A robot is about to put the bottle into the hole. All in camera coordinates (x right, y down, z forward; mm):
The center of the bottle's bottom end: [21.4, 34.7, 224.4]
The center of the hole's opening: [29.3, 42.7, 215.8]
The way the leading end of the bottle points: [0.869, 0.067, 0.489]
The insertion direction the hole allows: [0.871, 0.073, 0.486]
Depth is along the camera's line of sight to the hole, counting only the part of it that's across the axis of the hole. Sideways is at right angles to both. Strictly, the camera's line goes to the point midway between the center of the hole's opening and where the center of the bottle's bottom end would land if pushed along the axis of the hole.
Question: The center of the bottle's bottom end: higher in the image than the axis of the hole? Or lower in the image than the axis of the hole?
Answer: Higher

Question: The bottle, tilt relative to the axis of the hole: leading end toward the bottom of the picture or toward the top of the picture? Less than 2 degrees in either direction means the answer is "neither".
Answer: neither

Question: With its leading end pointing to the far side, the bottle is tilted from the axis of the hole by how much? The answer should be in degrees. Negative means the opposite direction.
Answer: +0.2

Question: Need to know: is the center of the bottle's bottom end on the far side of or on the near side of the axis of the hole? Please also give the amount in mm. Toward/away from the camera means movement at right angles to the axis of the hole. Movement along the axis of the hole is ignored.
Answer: 10 mm to the far side
